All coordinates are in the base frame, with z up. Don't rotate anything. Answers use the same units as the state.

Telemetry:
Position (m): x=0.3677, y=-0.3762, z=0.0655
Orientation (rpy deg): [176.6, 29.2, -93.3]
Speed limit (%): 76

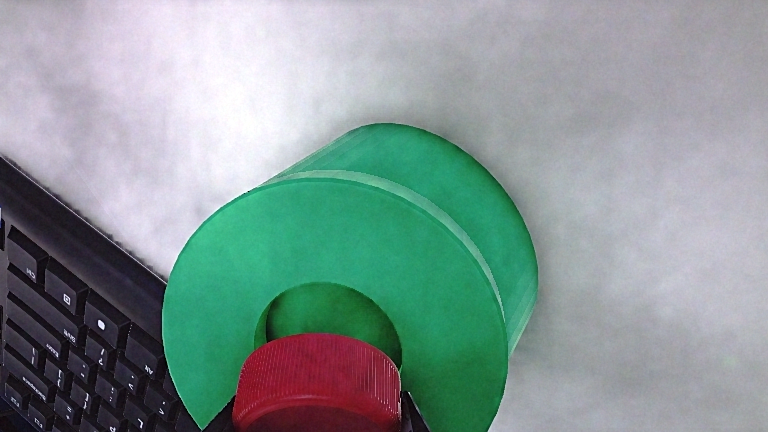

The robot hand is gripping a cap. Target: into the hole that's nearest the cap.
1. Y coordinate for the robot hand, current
-0.3762 m

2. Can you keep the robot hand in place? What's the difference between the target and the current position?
x=0.0000, y=0.0000, z=0.0000
